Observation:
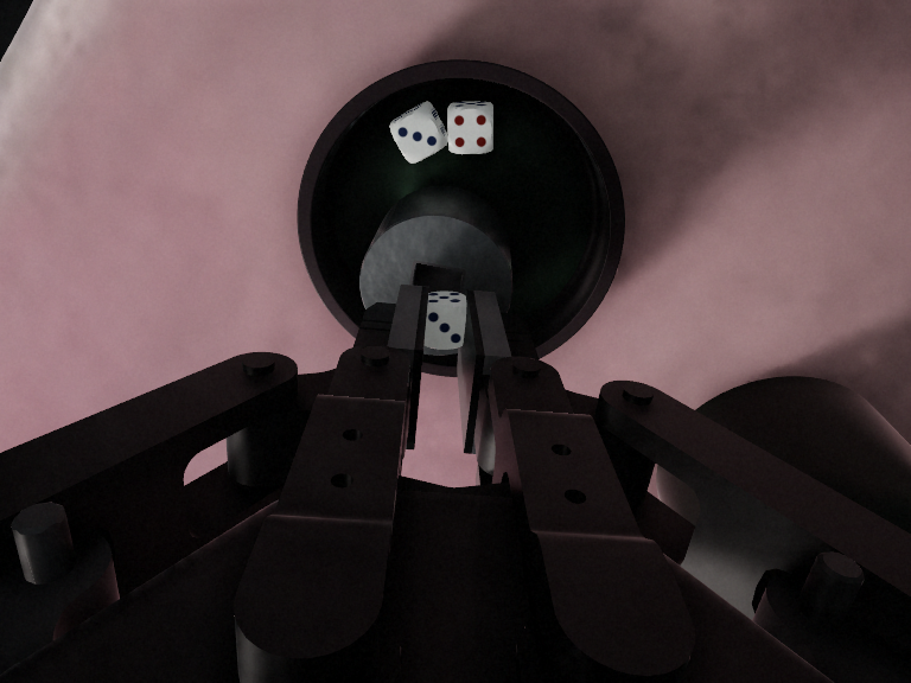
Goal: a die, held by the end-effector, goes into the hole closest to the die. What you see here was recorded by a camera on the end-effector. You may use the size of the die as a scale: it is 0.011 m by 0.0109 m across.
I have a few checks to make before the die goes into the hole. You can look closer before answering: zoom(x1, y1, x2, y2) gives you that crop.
zoom(360, 220, 510, 370)
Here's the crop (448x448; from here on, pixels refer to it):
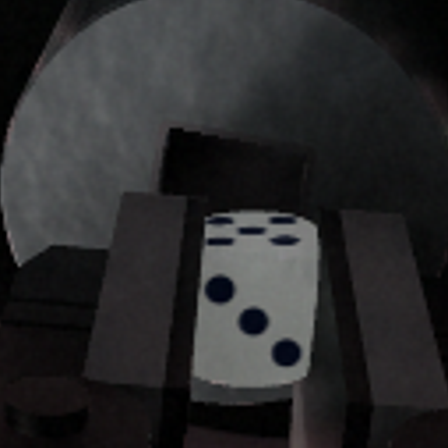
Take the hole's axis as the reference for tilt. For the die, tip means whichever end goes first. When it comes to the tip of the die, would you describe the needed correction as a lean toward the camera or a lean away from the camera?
Toward
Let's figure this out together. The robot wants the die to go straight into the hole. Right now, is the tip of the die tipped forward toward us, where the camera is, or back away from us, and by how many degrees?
Back away from us, 7 degrees.
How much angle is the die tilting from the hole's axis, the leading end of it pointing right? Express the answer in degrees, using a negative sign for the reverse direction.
-3
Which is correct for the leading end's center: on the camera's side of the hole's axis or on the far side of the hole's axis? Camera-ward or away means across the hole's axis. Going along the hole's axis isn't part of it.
Far side
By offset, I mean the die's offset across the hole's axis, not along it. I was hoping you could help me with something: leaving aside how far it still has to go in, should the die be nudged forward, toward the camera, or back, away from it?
forward
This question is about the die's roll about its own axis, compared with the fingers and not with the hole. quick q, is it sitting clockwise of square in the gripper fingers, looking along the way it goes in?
no
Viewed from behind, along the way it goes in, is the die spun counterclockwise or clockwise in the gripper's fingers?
counterclockwise
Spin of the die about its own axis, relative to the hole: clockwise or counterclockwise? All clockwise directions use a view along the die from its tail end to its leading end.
Counterclockwise
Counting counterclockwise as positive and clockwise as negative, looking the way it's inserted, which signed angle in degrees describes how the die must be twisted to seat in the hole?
-11°
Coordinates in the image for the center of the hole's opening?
[226, 206]
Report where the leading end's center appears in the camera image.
[251, 275]
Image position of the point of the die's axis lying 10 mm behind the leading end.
[253, 317]
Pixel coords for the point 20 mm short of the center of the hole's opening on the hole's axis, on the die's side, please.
[205, 316]
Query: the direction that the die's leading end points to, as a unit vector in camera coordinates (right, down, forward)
[-0.03, -0.37, 0.93]
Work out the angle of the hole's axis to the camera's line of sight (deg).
24
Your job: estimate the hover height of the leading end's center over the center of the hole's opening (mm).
2.4
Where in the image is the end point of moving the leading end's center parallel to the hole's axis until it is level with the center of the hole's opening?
[253, 262]
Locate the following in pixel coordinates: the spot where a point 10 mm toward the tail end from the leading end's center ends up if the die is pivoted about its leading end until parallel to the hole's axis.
[242, 331]
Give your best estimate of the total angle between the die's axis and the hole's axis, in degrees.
8
